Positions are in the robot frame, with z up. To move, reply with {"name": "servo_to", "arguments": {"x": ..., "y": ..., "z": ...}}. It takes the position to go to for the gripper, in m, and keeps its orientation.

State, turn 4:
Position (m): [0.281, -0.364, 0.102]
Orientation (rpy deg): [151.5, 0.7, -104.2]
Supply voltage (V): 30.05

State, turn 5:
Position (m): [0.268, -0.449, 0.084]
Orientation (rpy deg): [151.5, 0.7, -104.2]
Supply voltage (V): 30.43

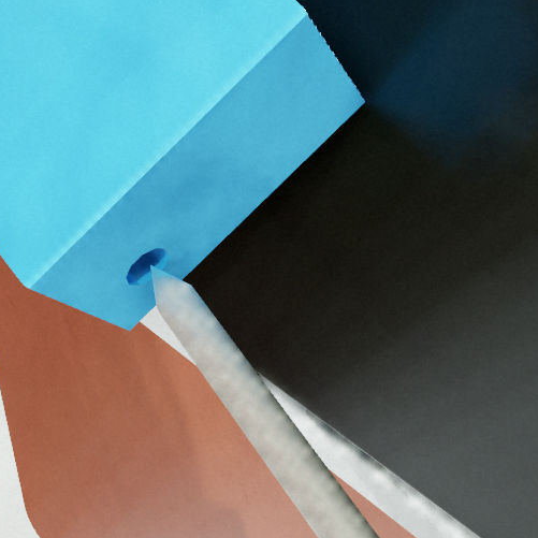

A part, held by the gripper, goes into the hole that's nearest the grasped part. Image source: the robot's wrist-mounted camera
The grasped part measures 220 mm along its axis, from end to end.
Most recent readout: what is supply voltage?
30.43 V

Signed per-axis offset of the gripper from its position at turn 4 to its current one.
[-0.013, -0.085, -0.018]
